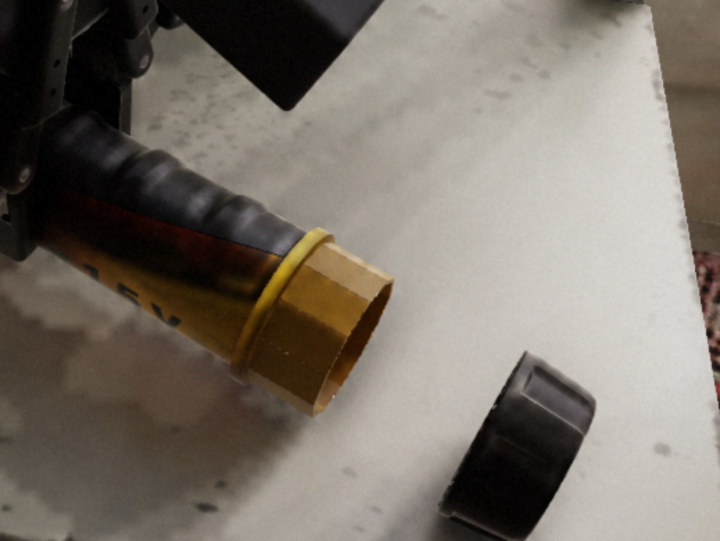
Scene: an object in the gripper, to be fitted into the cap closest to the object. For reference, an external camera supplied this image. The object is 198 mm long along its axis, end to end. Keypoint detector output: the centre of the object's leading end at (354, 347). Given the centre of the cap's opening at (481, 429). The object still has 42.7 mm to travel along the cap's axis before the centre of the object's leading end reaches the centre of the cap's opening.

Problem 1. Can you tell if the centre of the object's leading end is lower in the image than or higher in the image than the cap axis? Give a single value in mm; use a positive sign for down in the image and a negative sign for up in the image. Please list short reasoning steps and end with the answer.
Leading end at (354, 347), cap at (481, 429)
Gap along the axis ≈ 42.7 mm
Pushed straight in, it lands at (484, 422)
Its miss has a component of 7.2 px up in the image
Scale that way ≈ 3.56 px/mm
Offset = 7.2 / 3.56 = 2.0 mm
Answer: -2.0
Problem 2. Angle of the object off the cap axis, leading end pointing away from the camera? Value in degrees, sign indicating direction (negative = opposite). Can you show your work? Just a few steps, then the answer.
If it were straight, the object would be seen about 96° from end-on
It's seen about 98° from end-on
Its back end leans 98 - 96 = 2° away from the camera, so its leading end points toward the camera
Answer: -2
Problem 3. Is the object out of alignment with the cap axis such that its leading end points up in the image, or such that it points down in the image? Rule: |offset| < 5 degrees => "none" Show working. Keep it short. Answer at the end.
Leading end at (354, 347)
50 mm back along its center line: (207, 263)
If it were straight, that would be at (207, 262)
The difference has a component of 0.1 px down in the image
At about 3.44 px/mm, that's 0.1 / 3.44 = 0.0 mm
Its back end leans asin(0.0 / 50) = 0° that way
Answer: none
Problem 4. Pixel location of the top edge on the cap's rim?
(521, 355)
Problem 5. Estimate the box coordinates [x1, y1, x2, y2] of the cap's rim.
[440, 356, 521, 502]
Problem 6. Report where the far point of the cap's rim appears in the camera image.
(480, 428)
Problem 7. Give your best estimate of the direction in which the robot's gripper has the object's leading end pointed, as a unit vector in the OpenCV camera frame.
[0.86, 0.48, -0.15]
